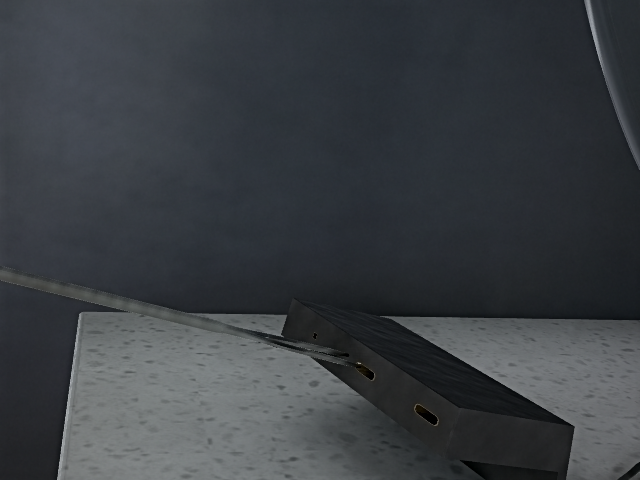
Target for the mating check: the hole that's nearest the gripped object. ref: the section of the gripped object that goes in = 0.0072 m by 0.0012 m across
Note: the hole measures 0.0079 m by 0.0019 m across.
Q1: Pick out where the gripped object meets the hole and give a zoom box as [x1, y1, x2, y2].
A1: [250, 290, 390, 430]
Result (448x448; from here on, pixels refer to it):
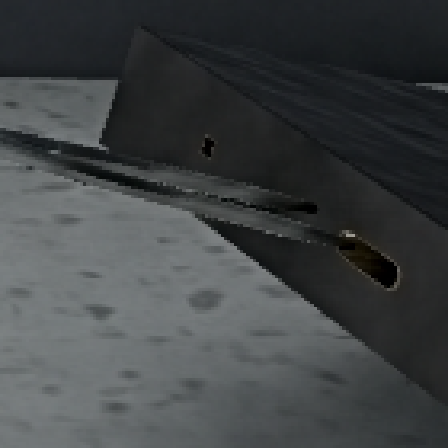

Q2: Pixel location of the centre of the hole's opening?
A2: x=368, y=260

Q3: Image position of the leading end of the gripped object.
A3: x=333, y=226

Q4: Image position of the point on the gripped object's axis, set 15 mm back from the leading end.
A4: x=168, y=185

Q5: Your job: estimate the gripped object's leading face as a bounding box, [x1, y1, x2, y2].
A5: [309, 202, 356, 251]

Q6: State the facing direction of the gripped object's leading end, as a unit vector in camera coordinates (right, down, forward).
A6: [0.80, 0.27, 0.54]

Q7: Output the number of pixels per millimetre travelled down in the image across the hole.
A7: 13.8

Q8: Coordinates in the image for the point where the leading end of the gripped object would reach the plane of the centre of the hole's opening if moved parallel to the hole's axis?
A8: x=356, y=231

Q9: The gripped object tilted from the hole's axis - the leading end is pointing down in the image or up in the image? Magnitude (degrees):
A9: 3 deg down

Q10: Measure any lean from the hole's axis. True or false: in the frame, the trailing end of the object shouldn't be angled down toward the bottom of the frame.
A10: False

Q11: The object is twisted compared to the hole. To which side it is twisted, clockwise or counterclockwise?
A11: Clockwise

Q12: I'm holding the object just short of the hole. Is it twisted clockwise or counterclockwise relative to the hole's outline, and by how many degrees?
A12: Clockwise, 6 degrees.

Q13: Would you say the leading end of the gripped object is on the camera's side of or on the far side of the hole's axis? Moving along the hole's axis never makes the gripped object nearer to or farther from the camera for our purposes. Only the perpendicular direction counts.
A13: Far side

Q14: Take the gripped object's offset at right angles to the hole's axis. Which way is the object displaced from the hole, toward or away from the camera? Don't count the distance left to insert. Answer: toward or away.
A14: away
